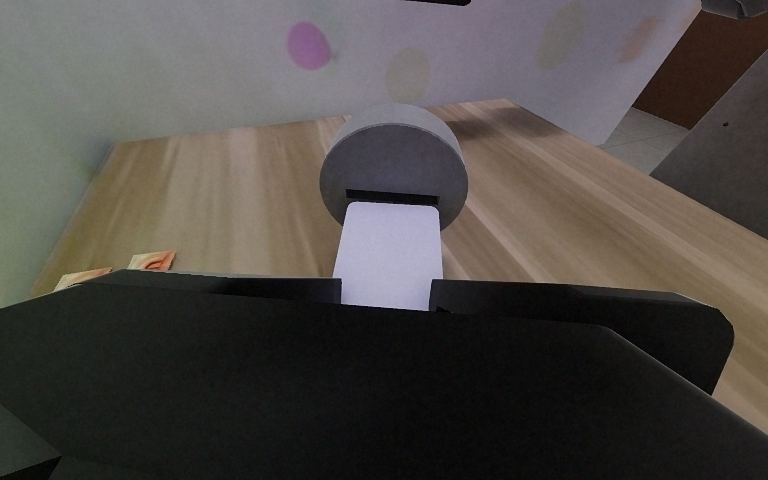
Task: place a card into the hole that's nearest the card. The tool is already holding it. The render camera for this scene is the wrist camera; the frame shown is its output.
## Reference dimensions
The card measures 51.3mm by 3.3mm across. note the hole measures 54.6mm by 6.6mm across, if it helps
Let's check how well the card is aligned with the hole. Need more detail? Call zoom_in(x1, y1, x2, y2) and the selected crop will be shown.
zoom_in(310, 140, 510, 340)
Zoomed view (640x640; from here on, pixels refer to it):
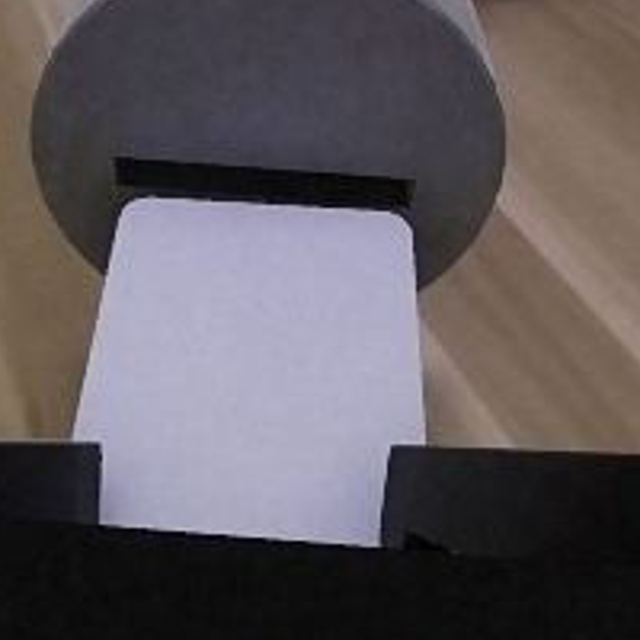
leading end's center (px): (266,210)
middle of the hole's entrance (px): (263,182)
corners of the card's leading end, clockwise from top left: (132,196), (401,212), (398,224), (134,209)
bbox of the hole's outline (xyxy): [113, 156, 416, 207]
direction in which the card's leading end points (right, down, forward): [0.08, -0.81, 0.58]
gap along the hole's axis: 5.2 mm
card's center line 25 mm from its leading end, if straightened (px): (259,312)
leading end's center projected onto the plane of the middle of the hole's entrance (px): (267,192)
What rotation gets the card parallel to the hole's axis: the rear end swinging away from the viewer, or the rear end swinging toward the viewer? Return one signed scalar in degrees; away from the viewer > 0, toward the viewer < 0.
-7
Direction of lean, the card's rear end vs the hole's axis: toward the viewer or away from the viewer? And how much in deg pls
7° away
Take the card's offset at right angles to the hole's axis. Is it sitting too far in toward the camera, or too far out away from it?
Too far out away from it
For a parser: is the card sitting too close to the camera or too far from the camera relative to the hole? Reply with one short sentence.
It is too far from the camera.
